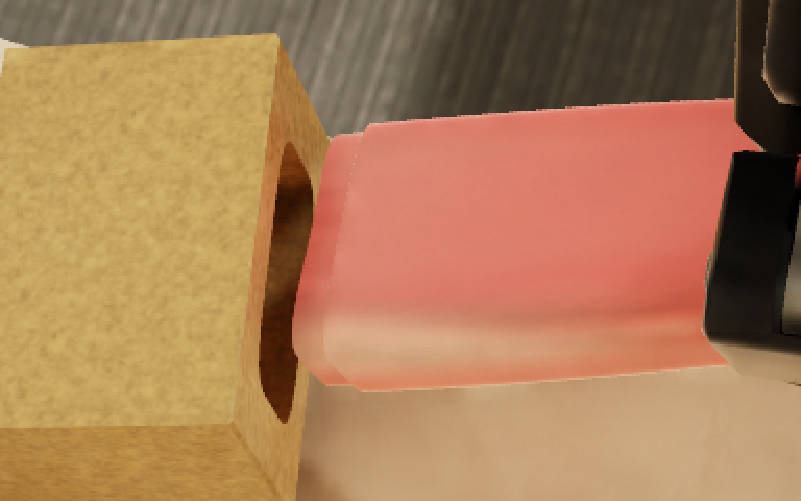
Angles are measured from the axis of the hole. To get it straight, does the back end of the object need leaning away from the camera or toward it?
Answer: Away from the camera
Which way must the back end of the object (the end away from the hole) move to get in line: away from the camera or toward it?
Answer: Away from the camera
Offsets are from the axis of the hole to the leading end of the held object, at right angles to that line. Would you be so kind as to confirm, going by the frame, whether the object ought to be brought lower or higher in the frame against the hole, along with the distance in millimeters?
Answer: Lower, 3.5 mm
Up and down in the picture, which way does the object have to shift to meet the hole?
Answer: Down
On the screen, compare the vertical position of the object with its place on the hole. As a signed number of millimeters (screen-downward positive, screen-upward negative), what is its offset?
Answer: -3.5 mm
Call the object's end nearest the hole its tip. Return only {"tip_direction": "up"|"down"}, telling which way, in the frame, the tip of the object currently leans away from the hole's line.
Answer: {"tip_direction": "down"}
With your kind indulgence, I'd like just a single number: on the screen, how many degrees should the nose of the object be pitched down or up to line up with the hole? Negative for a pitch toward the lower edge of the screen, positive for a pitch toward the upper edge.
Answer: +1.8°
